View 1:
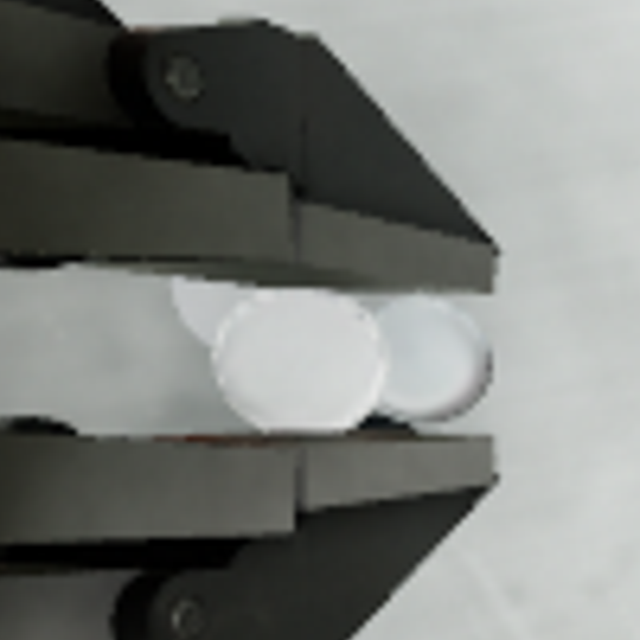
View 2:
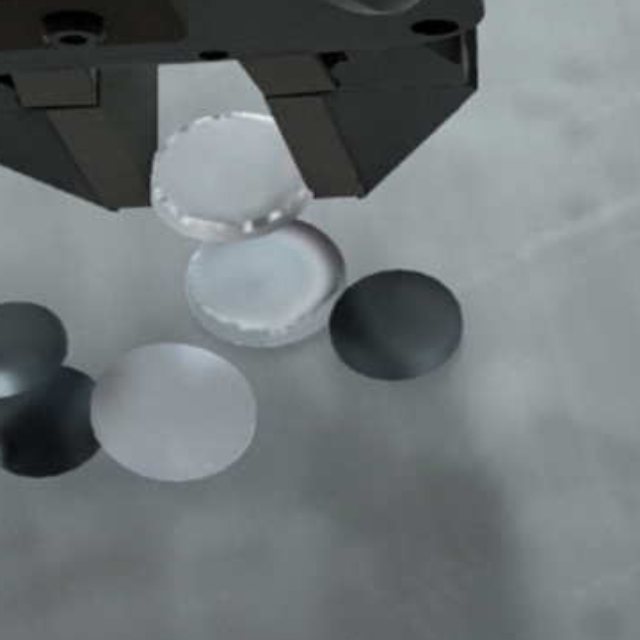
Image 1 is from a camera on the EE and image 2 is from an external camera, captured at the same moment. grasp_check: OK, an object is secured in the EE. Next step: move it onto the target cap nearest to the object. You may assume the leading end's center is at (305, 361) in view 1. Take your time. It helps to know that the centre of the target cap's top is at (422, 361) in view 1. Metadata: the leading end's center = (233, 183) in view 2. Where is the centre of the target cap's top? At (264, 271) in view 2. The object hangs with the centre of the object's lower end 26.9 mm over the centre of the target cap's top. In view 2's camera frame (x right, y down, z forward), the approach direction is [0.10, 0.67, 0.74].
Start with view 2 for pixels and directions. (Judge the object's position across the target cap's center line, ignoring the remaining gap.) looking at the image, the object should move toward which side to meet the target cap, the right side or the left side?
the right side

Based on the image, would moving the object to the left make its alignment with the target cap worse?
Yes

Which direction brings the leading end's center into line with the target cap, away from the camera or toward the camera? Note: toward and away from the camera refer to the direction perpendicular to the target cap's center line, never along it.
away

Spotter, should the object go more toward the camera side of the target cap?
No

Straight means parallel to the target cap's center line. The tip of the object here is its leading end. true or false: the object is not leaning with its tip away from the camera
true

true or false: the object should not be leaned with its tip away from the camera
false
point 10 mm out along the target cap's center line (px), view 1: (413, 364)
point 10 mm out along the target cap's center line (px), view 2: (258, 215)
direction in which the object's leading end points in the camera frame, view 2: [0.11, 0.72, 0.69]
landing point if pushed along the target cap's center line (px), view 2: (252, 337)
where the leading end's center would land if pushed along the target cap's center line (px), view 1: (344, 353)
